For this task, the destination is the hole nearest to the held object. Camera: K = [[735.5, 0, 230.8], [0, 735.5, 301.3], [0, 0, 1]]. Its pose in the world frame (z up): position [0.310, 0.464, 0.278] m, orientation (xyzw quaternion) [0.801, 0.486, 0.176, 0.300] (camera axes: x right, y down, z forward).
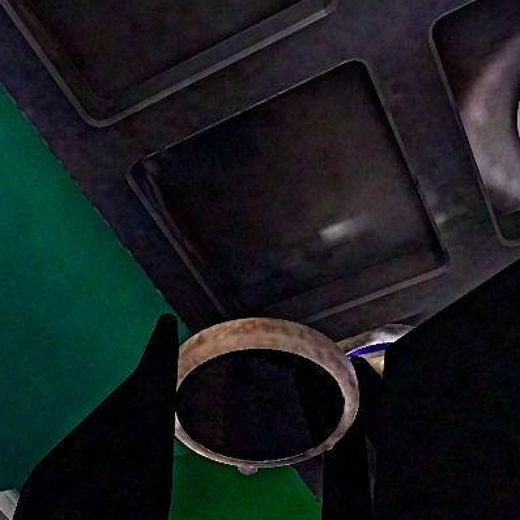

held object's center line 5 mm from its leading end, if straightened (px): [259, 400]
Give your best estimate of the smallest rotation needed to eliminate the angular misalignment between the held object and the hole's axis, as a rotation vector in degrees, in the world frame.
[-1, 1, 0]
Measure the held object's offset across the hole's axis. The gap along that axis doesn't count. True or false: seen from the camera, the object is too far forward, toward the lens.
False
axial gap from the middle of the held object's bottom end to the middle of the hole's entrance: 35.0 mm
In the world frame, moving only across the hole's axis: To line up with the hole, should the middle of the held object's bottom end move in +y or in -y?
+y
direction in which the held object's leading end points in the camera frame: [0.02, -0.65, 0.76]
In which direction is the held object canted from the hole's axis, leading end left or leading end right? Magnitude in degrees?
right, 0.7°
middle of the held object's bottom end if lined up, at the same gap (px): [304, 314]
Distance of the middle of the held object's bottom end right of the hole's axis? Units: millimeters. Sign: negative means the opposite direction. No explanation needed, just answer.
-11.1
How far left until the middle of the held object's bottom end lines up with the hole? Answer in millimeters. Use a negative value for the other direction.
-11.1
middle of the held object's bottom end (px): [258, 384]
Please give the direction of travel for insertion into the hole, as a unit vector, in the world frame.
[0.00, 0.00, -1.00]
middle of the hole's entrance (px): [295, 221]
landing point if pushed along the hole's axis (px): [256, 288]
